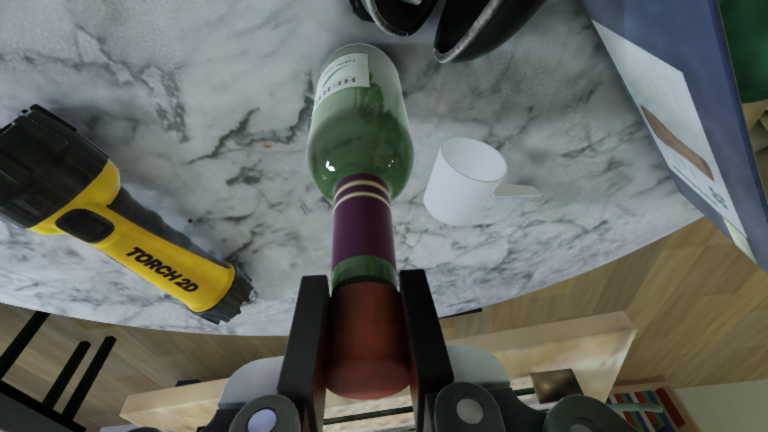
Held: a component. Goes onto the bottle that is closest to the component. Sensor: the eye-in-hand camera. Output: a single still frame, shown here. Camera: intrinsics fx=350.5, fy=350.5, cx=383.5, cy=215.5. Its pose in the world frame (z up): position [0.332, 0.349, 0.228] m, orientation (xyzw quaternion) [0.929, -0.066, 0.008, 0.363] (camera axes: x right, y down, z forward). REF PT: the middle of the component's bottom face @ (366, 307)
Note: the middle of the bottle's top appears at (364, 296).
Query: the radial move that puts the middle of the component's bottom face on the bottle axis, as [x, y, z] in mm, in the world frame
[-0.4, -0.1, 0.0]

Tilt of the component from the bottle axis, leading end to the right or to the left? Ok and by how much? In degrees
0 degrees

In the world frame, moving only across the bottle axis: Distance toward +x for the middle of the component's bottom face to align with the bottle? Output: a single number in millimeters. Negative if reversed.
-0.4

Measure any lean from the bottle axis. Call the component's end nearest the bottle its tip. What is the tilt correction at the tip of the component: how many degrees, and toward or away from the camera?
3° toward the camera

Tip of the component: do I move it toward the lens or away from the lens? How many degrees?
Toward the lens, 3°

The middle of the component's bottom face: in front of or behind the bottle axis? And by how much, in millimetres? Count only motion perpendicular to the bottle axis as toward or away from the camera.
In front, 0.2 mm

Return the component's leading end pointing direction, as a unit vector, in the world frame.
[-0.01, -0.06, -1.00]

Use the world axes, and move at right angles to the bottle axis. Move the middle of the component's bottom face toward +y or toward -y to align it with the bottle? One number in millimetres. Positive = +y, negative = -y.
-0.1

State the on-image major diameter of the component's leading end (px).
80 px

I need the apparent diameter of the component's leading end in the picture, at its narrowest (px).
49 px

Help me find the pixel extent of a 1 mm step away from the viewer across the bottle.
1.9

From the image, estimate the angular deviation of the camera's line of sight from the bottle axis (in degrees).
55 degrees

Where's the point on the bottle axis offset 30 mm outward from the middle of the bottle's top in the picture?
(367, 399)

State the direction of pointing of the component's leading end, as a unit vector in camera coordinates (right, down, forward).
[-0.07, -0.63, 0.77]

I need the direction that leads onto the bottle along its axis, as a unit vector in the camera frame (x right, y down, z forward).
[-0.06, -0.67, 0.74]

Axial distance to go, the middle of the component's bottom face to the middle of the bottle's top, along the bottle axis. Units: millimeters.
4.3 mm

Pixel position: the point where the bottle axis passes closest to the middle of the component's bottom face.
(365, 308)

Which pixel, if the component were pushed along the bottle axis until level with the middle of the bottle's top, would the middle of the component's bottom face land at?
(366, 295)

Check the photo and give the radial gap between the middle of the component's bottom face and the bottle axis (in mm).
0.4 mm
